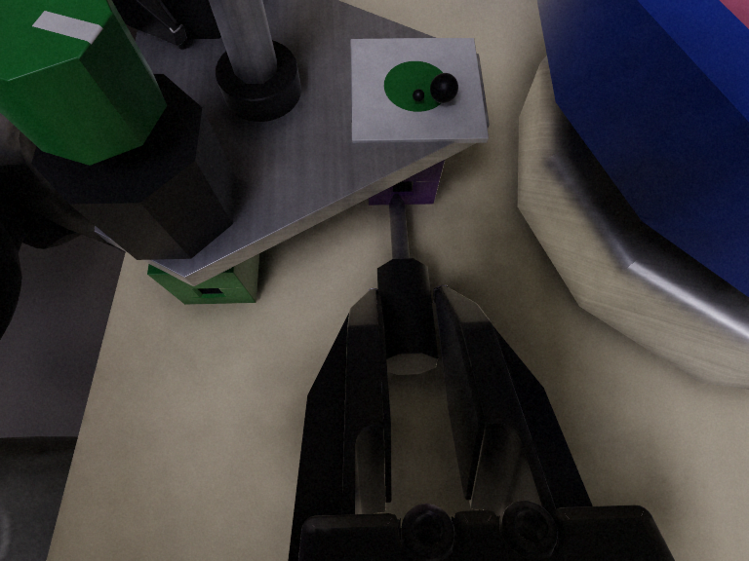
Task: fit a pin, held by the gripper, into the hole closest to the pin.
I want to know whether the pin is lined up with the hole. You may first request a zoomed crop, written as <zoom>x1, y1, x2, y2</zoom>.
<zoom>310, 150, 470, 310</zoom>
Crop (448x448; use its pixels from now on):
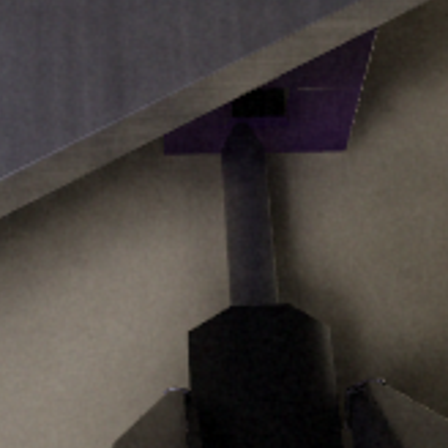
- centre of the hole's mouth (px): (260, 106)
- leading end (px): (240, 126)
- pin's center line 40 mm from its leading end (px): (264, 435)
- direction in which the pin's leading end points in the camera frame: [-0.03, -0.84, 0.54]
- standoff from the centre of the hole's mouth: 1.1 mm
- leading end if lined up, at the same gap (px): (260, 115)
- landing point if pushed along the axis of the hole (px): (240, 118)
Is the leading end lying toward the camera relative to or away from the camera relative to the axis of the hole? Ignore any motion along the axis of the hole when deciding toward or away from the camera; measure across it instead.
away
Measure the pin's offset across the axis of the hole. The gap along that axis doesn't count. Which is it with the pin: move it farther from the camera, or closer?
Move it closer to the camera, 2.2 mm.
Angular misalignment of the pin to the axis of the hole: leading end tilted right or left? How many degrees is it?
left, 1 degree
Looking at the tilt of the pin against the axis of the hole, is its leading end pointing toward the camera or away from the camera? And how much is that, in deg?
away, 11 degrees
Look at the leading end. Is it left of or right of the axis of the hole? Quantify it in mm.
left, 2.3 mm
